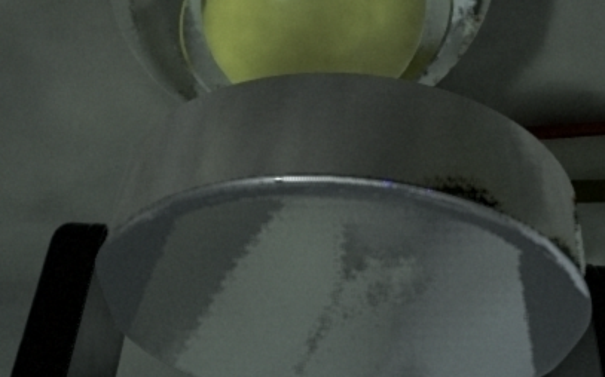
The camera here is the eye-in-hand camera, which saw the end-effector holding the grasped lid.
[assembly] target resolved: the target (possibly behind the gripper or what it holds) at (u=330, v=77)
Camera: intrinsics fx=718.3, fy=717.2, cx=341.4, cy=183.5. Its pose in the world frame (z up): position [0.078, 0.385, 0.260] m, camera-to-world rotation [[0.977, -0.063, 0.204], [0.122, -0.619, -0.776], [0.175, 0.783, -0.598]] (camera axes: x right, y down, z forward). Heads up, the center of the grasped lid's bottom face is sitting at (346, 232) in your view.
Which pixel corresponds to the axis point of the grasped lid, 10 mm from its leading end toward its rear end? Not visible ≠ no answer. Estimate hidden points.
(341, 295)
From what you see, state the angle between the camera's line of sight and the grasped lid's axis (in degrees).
57
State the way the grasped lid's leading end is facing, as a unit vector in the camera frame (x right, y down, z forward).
[0.07, -0.80, 0.60]
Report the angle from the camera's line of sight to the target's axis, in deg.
45
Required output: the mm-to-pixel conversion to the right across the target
5.8
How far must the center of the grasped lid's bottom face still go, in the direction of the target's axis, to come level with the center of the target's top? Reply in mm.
33.7 mm
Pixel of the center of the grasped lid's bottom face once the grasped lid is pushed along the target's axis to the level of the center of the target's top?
(311, 70)
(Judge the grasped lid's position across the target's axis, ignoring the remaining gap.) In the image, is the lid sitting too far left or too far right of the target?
Left
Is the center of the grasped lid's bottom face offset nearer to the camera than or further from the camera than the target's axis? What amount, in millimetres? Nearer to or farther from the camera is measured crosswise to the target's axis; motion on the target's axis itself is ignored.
2.7 mm nearer
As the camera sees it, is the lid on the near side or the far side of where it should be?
the near side
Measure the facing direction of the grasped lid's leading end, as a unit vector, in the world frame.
[0.24, 0.04, -0.97]
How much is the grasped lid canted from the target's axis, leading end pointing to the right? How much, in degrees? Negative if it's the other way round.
14
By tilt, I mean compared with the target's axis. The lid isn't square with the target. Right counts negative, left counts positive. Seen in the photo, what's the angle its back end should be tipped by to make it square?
-14°
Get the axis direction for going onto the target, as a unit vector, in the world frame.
[0.00, 0.00, -1.00]
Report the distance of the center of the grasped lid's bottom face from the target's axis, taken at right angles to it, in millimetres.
4.0
